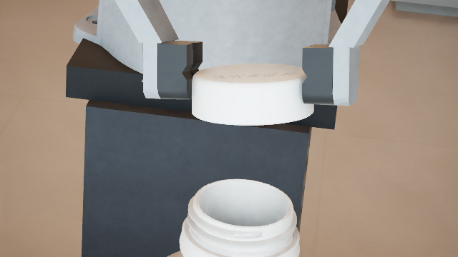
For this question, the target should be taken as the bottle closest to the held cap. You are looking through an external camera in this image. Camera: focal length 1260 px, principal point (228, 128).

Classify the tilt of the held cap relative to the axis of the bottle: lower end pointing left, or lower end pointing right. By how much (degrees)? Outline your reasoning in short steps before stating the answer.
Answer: Lower end at (252, 112)
10 mm back along its center line: (252, 81)
If it were straight, that would be at (255, 84)
The difference has a component of 3.4 px left
At about 3.18 px/mm, that's 3.4 / 3.18 = 1.1 mm
Its upper end leans asin(1.1 / 10) = 6° that way, so its lower end points right
So: Right, 6 degrees
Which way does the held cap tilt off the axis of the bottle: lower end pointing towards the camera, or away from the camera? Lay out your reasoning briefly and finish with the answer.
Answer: If it were straight, the held cap would be seen about 65° from end-on
It's seen about 78° from end-on
Its upper end leans 78 - 65 = 13° away from the camera, so its lower end points towards the camera
So: Towards
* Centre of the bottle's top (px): (243, 202)
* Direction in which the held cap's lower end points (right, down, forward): [0.02, 0.98, 0.22]
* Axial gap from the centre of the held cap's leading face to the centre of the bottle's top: 33.0 mm
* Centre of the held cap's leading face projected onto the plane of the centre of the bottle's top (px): (244, 202)
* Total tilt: 15 degrees
